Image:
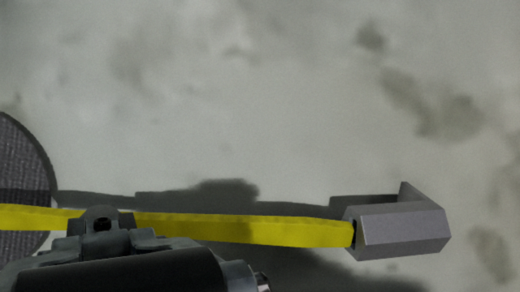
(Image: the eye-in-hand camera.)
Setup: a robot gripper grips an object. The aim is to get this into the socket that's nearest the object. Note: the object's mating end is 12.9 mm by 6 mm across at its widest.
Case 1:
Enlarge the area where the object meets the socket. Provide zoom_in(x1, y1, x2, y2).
zoom_in(240, 170, 360, 290)
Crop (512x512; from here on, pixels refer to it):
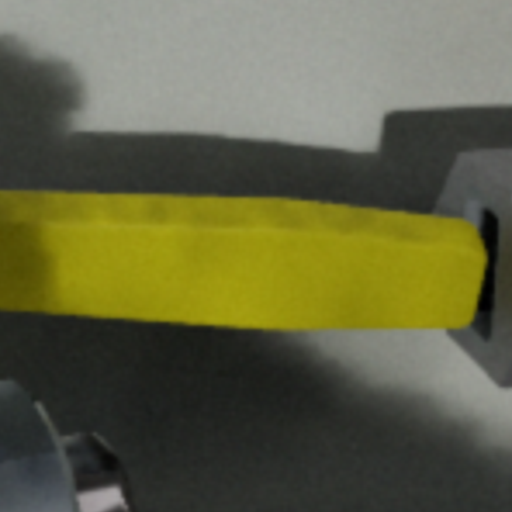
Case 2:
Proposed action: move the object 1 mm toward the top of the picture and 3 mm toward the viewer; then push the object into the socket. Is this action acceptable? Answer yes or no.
No. That move goes the wrong way. Swing the object's rear end 8° toward the bottom of the picture and 8° toward the viewer, pivoting on its leading end. Twist it 13° anticlockwise, as seen from its rear end. Move the object 1 mm toward the top of the picture and 3 mm away from the viewer. Then push it straight in.
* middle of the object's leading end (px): (476, 274)
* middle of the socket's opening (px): (478, 267)
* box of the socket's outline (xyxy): [458, 191, 499, 346]
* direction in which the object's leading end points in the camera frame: [1.00, 0.07, 0.06]
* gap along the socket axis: 2 mm
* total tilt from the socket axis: 11°
